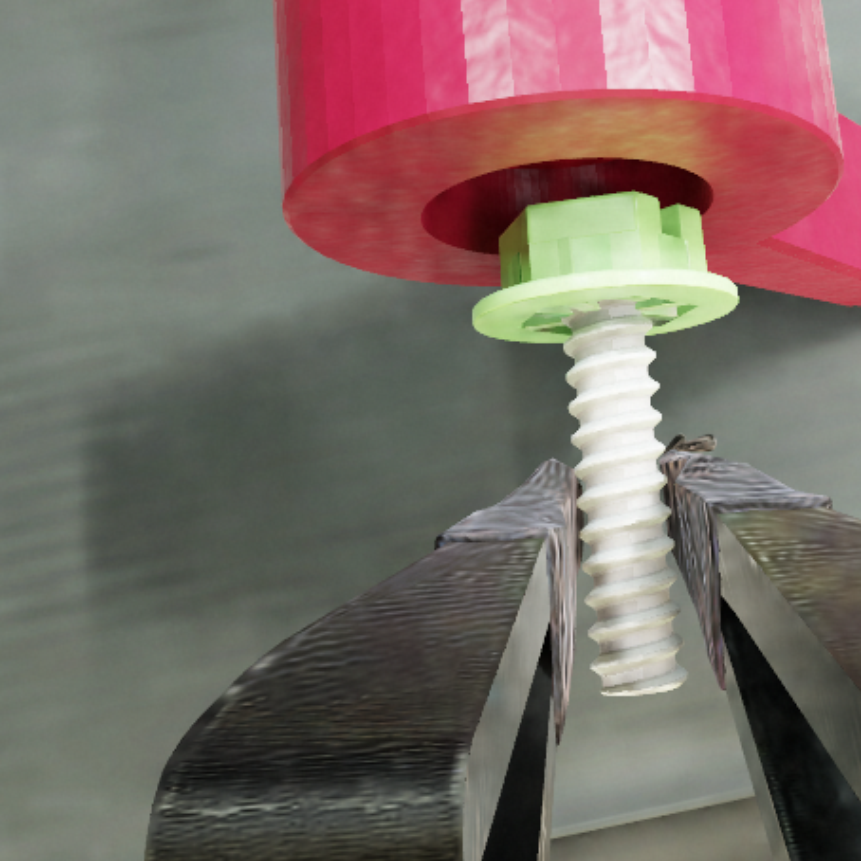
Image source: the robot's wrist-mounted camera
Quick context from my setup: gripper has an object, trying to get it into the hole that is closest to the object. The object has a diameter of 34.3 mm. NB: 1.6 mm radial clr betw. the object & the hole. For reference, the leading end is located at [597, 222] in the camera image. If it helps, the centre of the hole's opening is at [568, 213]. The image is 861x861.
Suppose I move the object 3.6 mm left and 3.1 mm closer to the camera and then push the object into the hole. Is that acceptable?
Yes. It's already straight, so go ahead.
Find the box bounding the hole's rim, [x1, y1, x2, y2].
[421, 158, 713, 256]
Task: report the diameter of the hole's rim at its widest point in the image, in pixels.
294 px
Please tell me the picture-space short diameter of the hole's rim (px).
96 px
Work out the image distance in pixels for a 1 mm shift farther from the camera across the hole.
2.5
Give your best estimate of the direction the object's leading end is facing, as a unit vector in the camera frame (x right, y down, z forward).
[-0.09, -0.98, 0.15]
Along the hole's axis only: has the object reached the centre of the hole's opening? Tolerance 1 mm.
yes
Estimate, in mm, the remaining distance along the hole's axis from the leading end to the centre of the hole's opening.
0.6 mm
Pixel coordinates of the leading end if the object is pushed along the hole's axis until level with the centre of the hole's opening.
[597, 218]
